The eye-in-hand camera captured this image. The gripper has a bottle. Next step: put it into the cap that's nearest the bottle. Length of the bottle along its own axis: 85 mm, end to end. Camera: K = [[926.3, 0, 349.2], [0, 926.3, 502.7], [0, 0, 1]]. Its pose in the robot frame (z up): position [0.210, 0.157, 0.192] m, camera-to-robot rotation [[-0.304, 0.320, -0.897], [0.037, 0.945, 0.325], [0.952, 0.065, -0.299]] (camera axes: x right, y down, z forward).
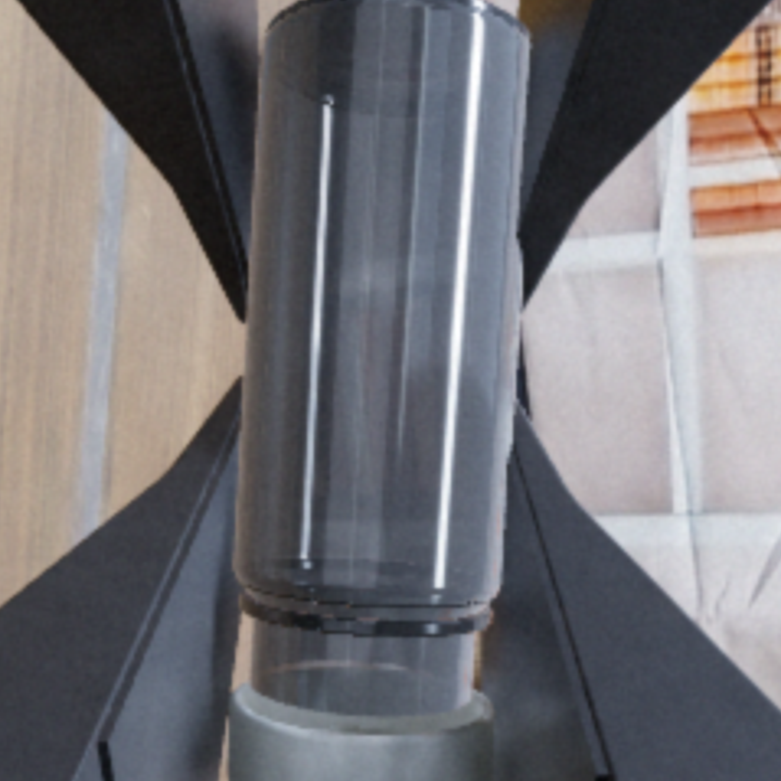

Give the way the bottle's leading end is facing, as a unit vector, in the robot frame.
[0.29, 0.96, -0.01]
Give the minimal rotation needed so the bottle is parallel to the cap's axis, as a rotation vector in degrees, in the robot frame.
[1, 0, 1]
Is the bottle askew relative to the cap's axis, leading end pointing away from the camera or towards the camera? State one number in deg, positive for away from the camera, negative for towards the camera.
-1
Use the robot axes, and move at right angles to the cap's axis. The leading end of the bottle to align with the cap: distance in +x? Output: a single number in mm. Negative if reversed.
1.7
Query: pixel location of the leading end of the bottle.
(360, 685)
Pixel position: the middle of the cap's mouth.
(362, 697)
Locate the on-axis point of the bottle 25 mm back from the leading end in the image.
(371, 503)
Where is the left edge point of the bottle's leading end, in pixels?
(250, 678)
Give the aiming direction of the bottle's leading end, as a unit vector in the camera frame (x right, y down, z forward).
[-0.06, 1.00, 0.05]
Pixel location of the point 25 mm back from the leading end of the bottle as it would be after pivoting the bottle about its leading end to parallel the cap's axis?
(367, 503)
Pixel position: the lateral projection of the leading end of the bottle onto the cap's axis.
(362, 689)
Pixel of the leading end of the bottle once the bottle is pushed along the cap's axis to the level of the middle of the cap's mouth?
(360, 693)
